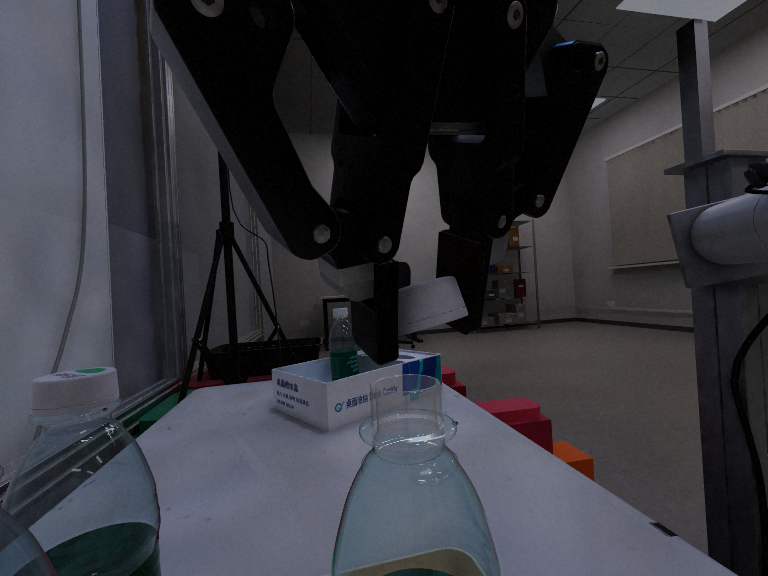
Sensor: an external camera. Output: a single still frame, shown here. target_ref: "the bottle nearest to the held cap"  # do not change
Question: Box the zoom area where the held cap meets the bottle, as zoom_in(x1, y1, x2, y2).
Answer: zoom_in(320, 210, 510, 400)
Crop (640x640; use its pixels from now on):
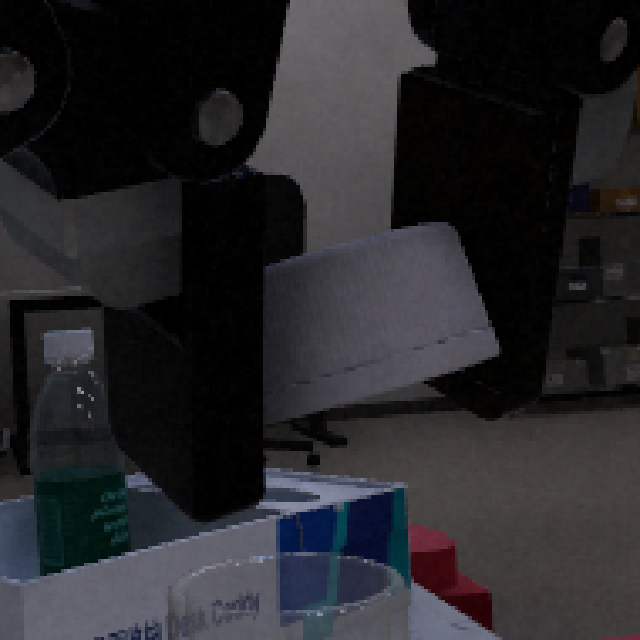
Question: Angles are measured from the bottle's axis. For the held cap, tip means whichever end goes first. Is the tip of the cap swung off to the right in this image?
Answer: Yes.
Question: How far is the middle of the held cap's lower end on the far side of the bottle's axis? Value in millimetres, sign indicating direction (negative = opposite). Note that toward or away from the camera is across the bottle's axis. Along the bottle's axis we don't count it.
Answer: 6
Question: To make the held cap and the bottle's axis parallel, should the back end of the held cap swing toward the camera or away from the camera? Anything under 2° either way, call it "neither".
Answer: Toward
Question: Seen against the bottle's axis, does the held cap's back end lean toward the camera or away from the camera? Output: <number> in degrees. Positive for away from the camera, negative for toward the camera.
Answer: 4.6
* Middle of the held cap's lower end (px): (355, 395)
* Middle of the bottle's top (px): (285, 580)
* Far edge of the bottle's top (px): (287, 552)
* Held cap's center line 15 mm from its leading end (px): (316, 266)
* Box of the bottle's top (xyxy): [167, 552, 406, 615]
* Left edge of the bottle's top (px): (166, 585)
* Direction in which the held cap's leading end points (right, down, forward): [0.28, 0.95, -0.10]
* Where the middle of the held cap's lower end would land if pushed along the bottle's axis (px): (365, 564)
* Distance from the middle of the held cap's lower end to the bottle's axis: 10 mm
